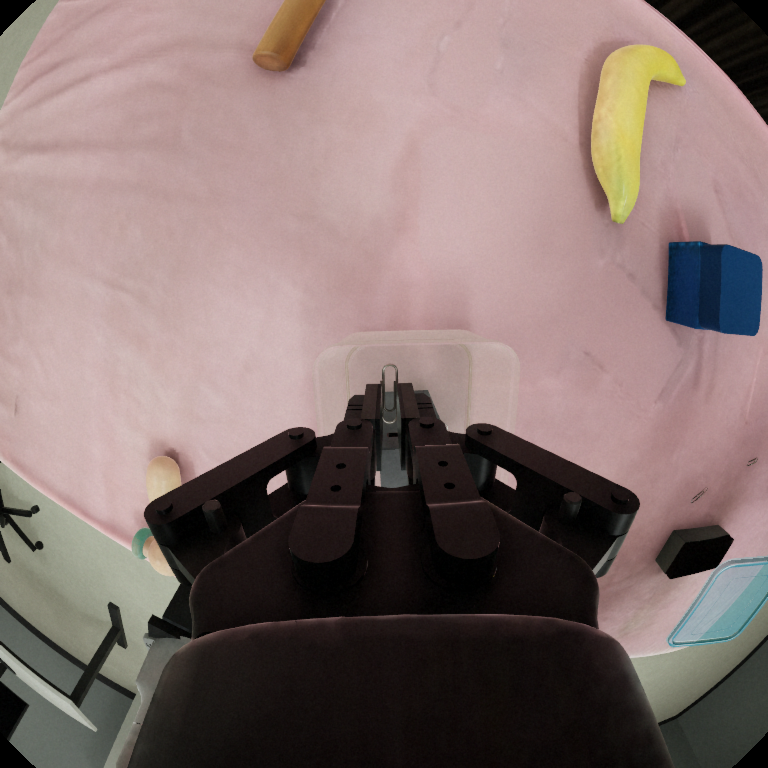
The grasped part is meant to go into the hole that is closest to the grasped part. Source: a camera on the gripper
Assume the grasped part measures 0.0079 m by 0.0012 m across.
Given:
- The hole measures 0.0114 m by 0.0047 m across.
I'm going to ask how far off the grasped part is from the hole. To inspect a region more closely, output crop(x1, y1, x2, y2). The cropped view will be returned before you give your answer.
crop(320, 340, 460, 480)
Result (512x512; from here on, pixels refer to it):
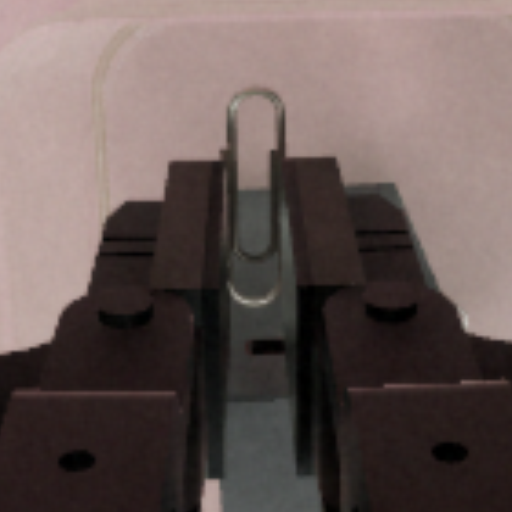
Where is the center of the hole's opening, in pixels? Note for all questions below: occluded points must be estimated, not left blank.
[290, 345]
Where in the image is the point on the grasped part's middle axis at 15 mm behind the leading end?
[253, 193]
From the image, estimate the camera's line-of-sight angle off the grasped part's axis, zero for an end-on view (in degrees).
65
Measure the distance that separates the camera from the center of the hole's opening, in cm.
17.5 cm
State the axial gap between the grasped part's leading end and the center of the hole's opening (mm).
9.2
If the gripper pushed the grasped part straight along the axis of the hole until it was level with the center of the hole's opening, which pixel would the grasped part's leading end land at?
[258, 371]
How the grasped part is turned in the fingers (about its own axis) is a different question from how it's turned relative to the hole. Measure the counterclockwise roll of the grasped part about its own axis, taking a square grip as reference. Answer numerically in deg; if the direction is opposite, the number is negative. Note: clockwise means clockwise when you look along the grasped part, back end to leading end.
3
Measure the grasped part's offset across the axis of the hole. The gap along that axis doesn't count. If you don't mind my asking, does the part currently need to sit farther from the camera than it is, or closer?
farther
